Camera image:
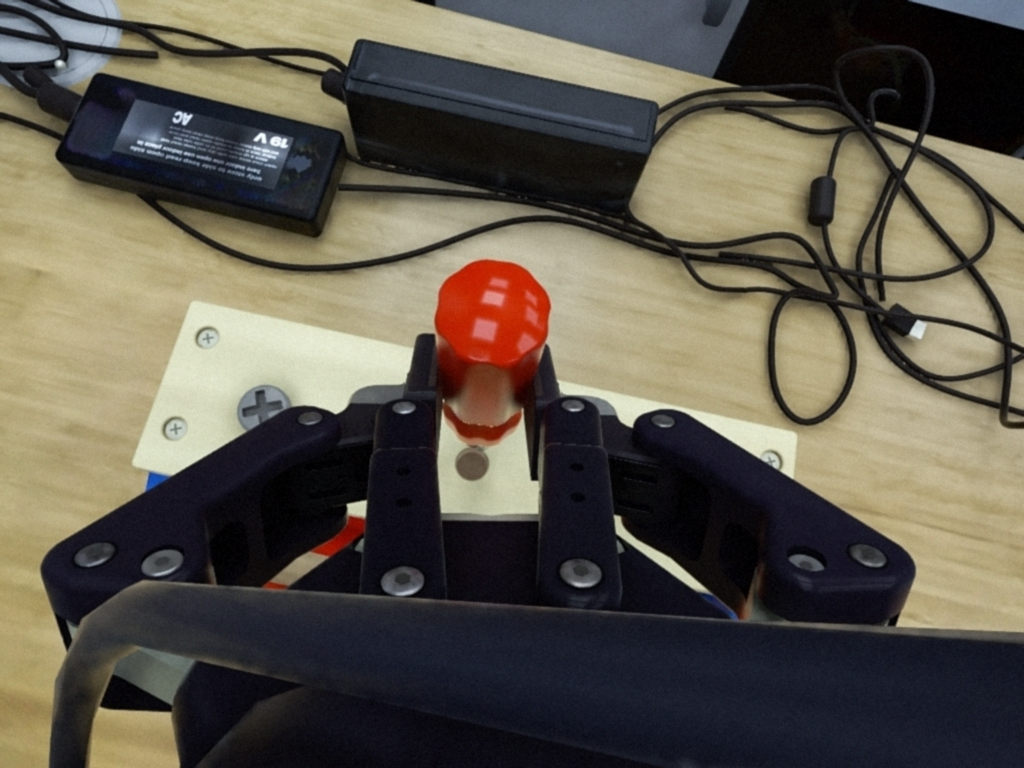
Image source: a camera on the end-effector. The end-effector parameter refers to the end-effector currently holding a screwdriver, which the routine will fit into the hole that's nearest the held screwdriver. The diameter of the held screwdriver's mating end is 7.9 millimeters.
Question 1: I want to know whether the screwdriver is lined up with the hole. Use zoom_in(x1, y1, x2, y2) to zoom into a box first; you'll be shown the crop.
zoom_in(410, 400, 530, 520)
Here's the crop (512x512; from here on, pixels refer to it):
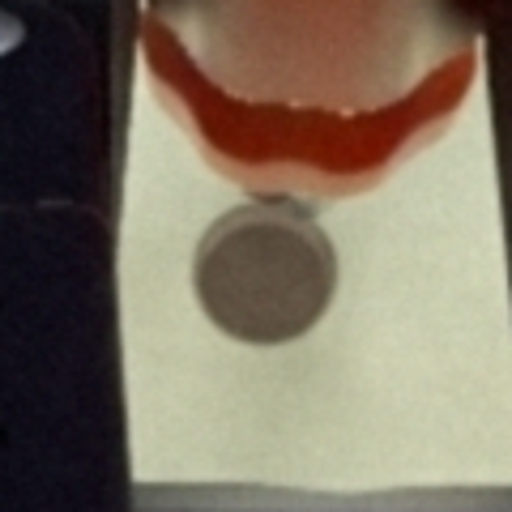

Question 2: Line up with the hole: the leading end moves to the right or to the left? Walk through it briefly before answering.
Leading end at x=294, y=189, hole at x=264, y=272
Gap along the axis ≈ 2.2 mm
Pushed straight in, it lands at x=293, y=194
Its miss has a component of 27.7 px to the right
Scale that way ≈ 11.08 px/mm
Offset = 27.7 / 11.08 = 2.5 mm
Final answer: Left

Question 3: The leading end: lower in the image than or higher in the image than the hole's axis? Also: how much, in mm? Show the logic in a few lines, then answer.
Leading end at x=294, y=189, hole at x=264, y=272
Gap along the axis ≈ 2.2 mm
Pushed straight in, it lands at x=293, y=194
Its miss has a component of 78.1 px toward the top of the picture
Scale that way ≈ 10.93 px/mm
Offset = 78.1 / 10.93 = 7.1 mm
Final answer: Higher, 7.1 mm

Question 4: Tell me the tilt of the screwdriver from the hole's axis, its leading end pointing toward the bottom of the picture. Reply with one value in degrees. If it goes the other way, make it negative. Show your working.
Leading end at x=294, y=189
50 mm back along its center line: x=309, y=44
If it were straight, that would be at x=309, y=56
The difference has a component of 12.3 px toward the top of the picture
At about 13.07 px/mm, that's 12.3 / 13.07 = 0.9 mm
Its rear end leans asin(0.9 / 50) = 1° that way, so its leading end points toward the bottom of the picture
Final answer: 1
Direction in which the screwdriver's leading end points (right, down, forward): [-0.07, 0.30, 0.95]
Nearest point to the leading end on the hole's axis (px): x=264, y=268
